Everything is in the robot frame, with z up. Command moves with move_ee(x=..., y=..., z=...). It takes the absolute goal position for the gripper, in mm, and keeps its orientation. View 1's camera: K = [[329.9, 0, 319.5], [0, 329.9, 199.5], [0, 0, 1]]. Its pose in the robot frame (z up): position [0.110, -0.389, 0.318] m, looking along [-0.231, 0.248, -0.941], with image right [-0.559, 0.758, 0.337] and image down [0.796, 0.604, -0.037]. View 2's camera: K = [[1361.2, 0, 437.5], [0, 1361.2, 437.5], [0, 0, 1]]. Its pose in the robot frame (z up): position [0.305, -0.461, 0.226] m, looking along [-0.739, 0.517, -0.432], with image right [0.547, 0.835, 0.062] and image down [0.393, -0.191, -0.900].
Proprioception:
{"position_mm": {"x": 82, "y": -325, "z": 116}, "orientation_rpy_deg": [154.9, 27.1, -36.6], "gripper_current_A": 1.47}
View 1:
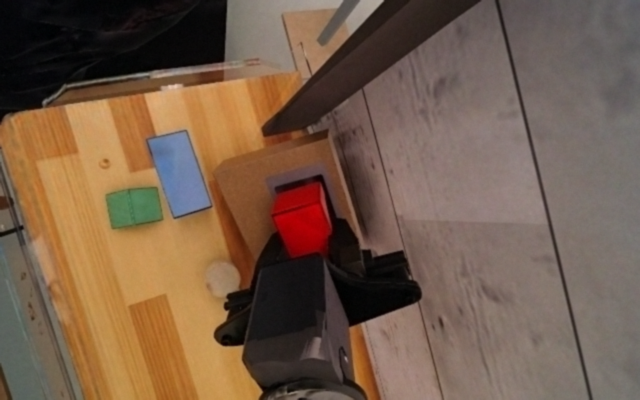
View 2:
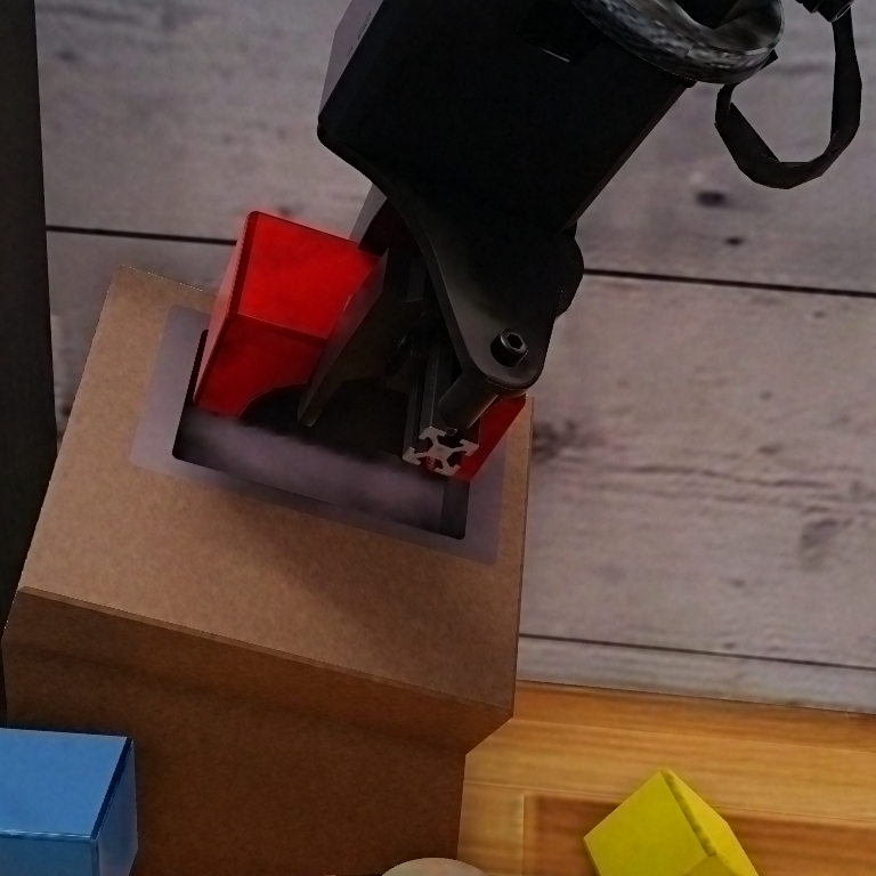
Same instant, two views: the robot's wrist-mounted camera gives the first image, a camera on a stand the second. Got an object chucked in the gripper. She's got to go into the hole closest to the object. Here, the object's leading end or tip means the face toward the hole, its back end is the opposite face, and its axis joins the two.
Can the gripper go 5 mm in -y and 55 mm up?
move_ee(x=82, y=-330, z=171)
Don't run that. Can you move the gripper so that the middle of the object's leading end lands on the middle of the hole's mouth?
move_ee(x=77, y=-324, z=103)
